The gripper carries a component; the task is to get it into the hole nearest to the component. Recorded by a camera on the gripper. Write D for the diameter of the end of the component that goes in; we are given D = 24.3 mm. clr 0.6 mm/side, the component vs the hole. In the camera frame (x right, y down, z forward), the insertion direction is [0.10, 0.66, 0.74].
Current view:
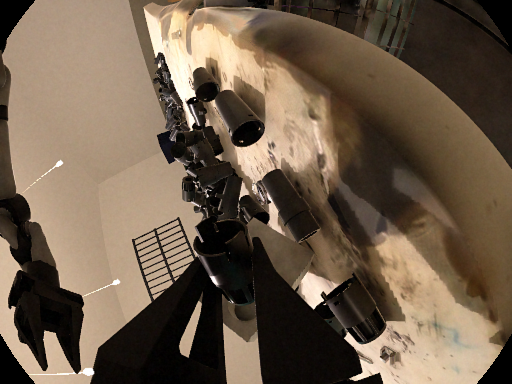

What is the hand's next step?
Tilt the component's rear end 8° to the right and 21° toward the bottom of the picture, pivoting on its leading end. Shift the component 0.57 cm to the left and 0.10 cm toward the bottom of the picture. Then push it straight in.
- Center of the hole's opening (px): (244, 304)
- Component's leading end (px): (243, 289)
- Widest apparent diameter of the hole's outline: 35 px
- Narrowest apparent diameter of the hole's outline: 32 px
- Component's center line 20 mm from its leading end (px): (232, 265)
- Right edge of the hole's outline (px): (262, 304)
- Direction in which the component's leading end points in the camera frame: [0.23, 0.87, 0.43]

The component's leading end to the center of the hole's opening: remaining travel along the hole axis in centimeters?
Unclear when looking along the axis: probably 3.20 to 4.80 cm. A look from the side would settle it.
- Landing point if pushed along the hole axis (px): (252, 303)
